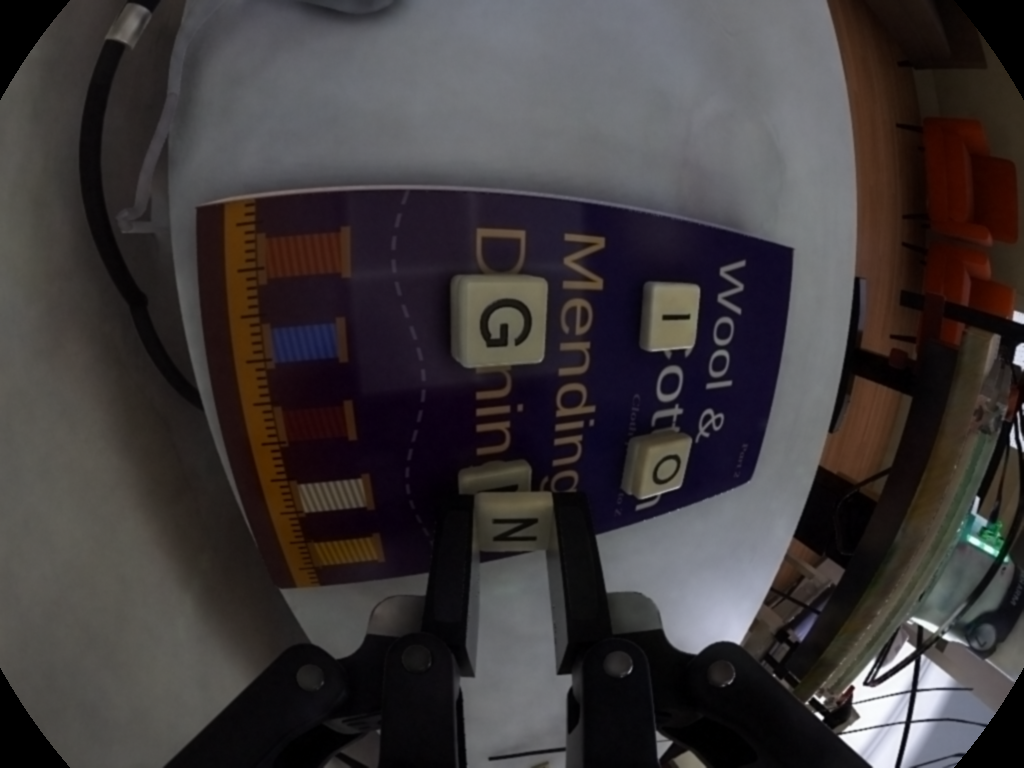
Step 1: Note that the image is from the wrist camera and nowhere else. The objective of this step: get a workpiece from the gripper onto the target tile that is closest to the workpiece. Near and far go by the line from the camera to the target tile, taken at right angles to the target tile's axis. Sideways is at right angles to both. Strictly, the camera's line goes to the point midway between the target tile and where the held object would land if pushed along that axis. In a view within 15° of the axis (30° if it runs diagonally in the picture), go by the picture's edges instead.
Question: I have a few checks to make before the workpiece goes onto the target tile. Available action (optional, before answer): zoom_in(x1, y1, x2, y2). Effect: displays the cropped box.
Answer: zoom_in(410, 440, 570, 600)
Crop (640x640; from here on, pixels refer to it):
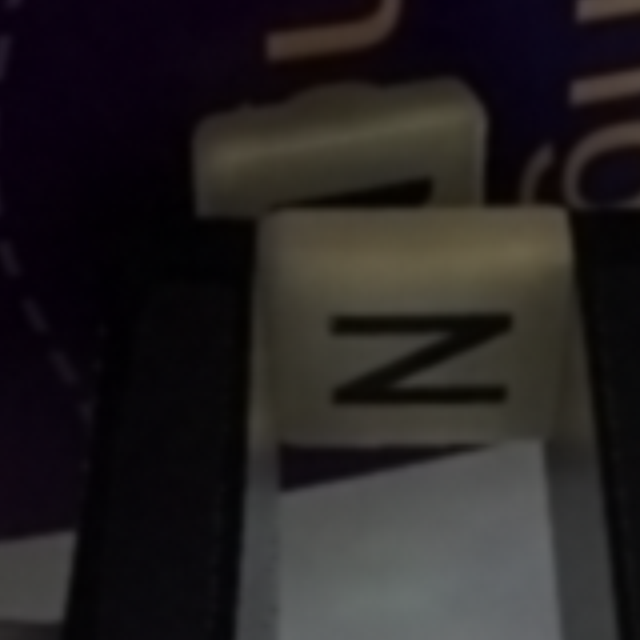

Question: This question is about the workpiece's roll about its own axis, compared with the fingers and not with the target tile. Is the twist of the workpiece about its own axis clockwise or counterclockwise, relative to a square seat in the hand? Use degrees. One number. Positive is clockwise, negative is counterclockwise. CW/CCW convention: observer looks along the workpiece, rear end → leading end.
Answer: -1

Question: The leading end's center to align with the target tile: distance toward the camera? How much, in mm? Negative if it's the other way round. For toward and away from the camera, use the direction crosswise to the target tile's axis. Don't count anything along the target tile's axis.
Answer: 2.1

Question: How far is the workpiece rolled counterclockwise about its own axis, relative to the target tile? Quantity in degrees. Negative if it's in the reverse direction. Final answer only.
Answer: 3

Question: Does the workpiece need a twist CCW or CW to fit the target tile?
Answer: It needs a 3° twist CW.

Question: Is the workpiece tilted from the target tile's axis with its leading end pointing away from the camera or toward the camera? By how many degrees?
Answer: toward, 2°

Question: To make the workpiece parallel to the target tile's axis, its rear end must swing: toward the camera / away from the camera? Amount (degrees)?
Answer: toward, 2°

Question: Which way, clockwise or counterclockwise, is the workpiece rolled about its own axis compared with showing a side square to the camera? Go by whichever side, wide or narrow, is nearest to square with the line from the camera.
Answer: clockwise

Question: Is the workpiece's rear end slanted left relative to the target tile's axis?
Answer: yes

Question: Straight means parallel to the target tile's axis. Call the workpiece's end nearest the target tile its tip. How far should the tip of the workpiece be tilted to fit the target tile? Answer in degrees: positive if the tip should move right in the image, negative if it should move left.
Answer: -22°

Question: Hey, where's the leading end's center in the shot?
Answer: [417, 310]

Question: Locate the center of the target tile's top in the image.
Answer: [352, 248]

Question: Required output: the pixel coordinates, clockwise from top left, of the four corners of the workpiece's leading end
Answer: [258, 205], [577, 202], [556, 397], [274, 401]

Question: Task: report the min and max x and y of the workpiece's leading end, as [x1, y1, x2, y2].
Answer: [258, 202, 577, 401]

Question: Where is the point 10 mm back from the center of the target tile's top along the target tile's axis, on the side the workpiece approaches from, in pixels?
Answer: [405, 336]

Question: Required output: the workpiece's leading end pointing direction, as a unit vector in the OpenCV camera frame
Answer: [-0.02, -0.49, 0.87]

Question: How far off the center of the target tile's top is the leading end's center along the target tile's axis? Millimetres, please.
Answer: 6.2 mm

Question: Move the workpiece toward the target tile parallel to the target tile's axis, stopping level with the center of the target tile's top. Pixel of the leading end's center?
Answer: [384, 257]
